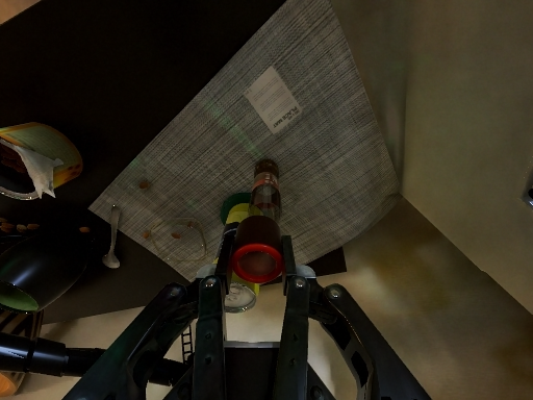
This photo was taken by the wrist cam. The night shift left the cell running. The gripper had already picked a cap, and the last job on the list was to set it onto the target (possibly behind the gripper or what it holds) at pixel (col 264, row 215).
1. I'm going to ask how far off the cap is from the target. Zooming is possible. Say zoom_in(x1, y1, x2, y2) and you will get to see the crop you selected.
zoom_in(180, 150, 310, 280)
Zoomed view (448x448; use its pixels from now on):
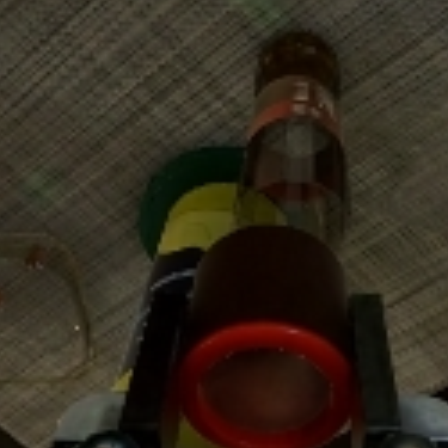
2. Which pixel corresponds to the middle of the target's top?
(290, 226)
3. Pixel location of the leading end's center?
(270, 288)
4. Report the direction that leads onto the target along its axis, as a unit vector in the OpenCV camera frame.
[0.03, -0.53, 0.85]
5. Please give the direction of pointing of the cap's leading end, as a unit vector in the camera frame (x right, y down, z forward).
[0.01, -0.48, 0.88]
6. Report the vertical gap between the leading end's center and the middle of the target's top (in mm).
21.7
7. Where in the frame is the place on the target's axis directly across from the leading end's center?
(287, 278)
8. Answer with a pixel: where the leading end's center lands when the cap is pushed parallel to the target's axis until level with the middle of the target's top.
(275, 236)
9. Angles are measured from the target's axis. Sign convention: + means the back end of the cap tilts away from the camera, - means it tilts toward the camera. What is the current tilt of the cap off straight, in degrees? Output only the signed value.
-3.5
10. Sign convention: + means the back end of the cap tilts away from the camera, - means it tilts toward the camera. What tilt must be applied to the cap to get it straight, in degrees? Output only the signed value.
+3.5
